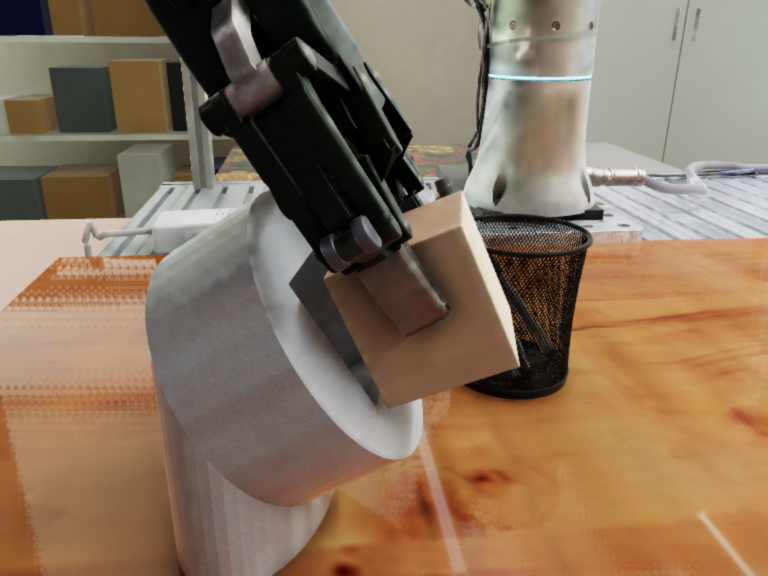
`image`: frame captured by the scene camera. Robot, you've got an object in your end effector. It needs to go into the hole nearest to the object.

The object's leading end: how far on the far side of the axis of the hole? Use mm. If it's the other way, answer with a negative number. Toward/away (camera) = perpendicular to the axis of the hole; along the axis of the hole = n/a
-4
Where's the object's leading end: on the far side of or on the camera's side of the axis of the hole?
Camera's side
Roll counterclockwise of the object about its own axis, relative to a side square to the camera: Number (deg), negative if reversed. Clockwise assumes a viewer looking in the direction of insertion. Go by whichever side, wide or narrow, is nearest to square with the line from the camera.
20
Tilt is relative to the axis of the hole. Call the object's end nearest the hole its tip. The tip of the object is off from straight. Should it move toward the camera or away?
away
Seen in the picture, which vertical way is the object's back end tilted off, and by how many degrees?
Down, 8°
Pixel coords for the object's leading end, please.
(365, 317)
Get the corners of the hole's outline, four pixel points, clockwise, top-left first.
(320, 239), (392, 344), (376, 407), (288, 284)
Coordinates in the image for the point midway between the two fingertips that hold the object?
(441, 305)
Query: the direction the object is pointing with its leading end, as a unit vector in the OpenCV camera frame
[-0.91, 0.34, 0.25]
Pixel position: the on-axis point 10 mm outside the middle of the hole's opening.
(364, 308)
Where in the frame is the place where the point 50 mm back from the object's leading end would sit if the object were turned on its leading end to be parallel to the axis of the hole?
(463, 264)
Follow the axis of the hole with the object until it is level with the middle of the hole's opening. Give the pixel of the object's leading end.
(348, 327)
